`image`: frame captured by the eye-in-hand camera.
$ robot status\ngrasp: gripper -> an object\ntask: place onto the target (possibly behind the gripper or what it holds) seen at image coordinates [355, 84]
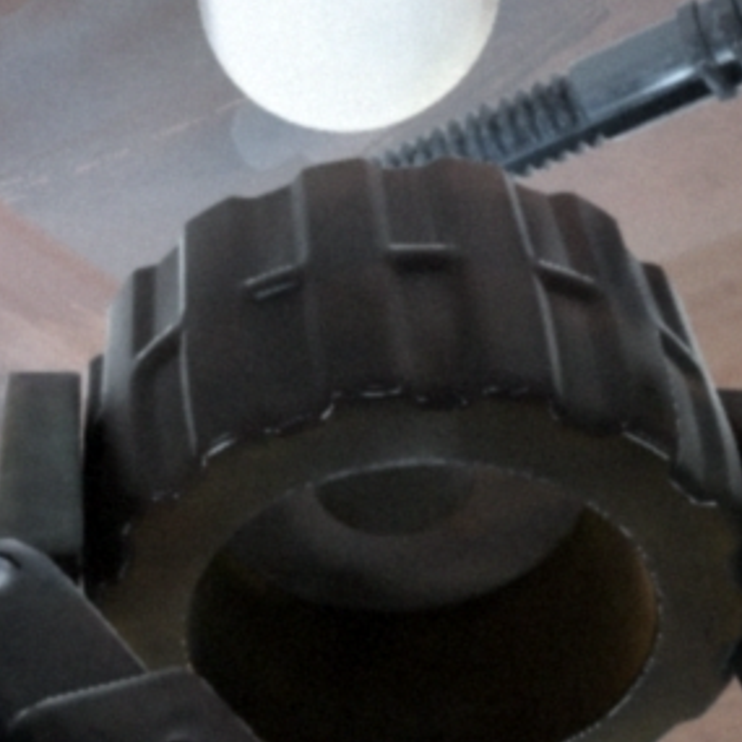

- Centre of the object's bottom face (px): (380, 398)
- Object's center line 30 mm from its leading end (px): (414, 621)
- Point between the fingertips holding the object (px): (366, 455)
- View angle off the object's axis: 41°
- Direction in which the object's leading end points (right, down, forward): [0.08, -0.58, 0.81]
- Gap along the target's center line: 39.8 mm
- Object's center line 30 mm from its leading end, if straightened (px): (401, 666)
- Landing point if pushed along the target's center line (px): (359, 125)
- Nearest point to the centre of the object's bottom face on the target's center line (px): (375, 359)
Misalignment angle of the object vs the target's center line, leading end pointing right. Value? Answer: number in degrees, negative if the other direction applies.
-3
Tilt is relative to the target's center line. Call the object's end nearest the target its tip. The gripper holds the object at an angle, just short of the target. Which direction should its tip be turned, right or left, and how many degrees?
Right, 3 degrees
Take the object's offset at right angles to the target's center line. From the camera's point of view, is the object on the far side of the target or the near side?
The far side
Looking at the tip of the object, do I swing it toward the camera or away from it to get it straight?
Toward
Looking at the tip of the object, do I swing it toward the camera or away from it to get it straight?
Toward
